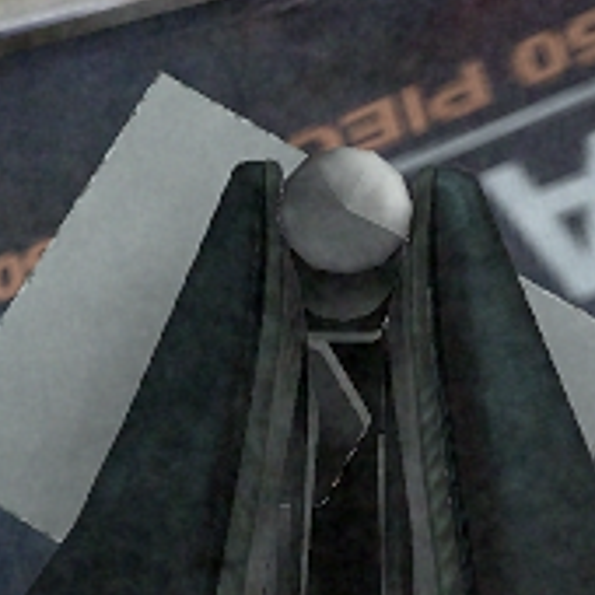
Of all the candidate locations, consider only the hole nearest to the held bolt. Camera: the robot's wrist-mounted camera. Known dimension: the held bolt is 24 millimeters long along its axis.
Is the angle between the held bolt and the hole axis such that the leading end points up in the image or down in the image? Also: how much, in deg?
down, 2°
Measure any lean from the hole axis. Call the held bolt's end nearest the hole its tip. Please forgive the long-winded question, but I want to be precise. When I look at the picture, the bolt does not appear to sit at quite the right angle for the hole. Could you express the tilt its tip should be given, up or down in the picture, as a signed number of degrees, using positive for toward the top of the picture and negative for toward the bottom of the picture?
+2°
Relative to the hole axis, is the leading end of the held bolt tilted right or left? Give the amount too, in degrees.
0°
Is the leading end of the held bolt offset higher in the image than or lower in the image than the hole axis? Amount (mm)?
higher, 11 mm
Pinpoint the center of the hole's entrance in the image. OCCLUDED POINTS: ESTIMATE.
[267, 416]
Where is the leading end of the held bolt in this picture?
[340, 282]
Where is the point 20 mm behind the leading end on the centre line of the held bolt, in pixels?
[346, 224]
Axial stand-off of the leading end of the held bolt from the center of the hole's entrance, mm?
Can't tell exactly from nearly end-on: roughly 0 to 6 mm. A look from the side would settle it.
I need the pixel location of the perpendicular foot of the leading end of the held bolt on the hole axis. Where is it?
[266, 414]
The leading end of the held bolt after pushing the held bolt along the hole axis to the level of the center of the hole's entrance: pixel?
[339, 286]
